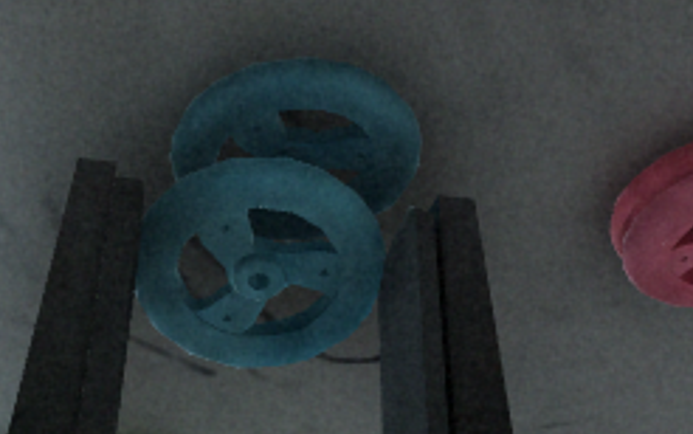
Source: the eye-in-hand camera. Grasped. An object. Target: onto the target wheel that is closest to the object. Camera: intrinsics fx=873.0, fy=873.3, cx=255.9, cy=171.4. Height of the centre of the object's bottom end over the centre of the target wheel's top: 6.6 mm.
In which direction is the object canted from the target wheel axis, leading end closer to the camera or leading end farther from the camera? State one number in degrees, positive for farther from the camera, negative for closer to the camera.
16
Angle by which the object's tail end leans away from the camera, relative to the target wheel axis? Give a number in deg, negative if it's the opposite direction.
-16
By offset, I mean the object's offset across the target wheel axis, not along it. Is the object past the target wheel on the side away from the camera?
Yes
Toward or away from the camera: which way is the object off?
Away from the camera
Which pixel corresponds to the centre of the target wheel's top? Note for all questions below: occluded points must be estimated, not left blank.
(297, 172)
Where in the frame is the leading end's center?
(257, 255)
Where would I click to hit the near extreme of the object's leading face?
(248, 150)
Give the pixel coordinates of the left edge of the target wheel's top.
(174, 180)
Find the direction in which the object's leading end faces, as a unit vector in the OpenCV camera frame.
[-0.03, -0.53, 0.85]
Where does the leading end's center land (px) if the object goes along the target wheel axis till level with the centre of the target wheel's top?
(255, 213)
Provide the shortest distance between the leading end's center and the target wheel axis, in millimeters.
9 mm
